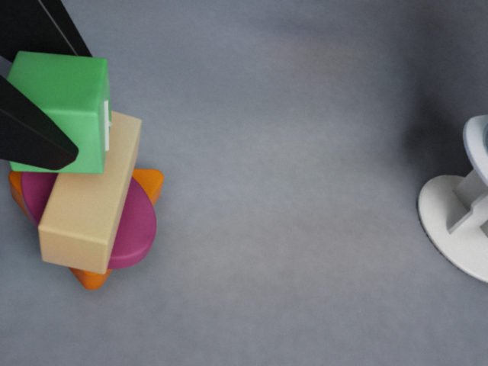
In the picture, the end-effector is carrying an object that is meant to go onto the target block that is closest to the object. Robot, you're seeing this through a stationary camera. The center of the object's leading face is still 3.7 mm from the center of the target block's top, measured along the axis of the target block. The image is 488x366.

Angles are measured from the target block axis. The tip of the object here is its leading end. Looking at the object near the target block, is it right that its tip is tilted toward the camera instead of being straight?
Yes
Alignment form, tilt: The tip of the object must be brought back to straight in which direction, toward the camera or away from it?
The tip must be brought back 5° away from the camera.
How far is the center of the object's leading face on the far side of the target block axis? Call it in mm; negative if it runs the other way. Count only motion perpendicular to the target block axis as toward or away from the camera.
+6
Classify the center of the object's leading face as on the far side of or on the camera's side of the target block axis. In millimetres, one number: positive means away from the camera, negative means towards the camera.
+6
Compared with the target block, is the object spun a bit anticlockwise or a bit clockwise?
anticlockwise
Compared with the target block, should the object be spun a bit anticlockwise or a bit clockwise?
clockwise
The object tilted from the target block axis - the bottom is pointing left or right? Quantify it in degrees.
Right, 6°
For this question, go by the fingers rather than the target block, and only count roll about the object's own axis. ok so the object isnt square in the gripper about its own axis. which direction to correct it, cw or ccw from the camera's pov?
cw
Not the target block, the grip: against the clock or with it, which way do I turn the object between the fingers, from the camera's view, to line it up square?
with
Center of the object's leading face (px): (65, 142)
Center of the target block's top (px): (95, 164)
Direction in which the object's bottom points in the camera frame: [-0.15, 0.67, 0.73]
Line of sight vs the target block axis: 40°
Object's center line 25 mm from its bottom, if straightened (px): (64, 87)
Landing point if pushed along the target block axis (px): (65, 149)
